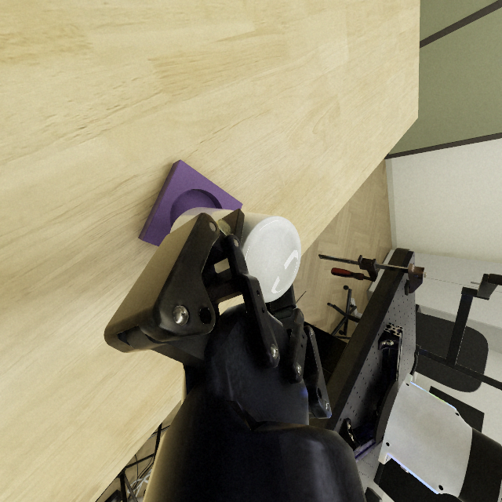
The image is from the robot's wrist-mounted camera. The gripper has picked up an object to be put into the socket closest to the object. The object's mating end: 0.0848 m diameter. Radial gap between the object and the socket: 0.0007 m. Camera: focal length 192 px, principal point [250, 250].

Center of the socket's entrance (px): [199, 218]
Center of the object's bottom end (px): [202, 240]
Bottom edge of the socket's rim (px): [194, 247]
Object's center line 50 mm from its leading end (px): [223, 246]
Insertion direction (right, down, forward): [-0.63, -0.16, 0.76]
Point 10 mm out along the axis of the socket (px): [202, 219]
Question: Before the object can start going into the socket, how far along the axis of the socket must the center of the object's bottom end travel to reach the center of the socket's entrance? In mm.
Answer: Unclear at this size: probably 33 to 64 mm. A closer look would settle it.
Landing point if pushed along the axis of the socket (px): [188, 236]
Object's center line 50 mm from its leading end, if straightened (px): [223, 246]
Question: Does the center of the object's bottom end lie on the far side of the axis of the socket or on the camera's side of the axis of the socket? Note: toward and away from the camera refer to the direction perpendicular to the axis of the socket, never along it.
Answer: Camera's side
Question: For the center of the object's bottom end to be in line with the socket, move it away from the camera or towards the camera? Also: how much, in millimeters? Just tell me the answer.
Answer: Away, 13 mm
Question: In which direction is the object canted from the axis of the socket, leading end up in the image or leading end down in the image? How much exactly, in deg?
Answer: 0°
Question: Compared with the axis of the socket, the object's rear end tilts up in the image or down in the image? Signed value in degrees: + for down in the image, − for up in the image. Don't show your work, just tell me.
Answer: 0
